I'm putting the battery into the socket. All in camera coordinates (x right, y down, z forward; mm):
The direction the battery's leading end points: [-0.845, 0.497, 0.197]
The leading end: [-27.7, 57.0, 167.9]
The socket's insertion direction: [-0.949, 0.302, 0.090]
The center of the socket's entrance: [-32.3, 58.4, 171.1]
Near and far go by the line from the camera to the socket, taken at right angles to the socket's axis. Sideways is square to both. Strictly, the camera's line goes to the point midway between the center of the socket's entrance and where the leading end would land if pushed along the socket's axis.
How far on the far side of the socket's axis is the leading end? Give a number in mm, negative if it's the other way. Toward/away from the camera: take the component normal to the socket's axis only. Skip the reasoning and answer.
-3
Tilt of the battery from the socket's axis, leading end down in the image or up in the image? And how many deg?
Down, 10°
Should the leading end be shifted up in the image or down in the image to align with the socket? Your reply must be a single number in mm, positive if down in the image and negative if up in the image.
-1
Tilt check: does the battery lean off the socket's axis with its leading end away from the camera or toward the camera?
Away
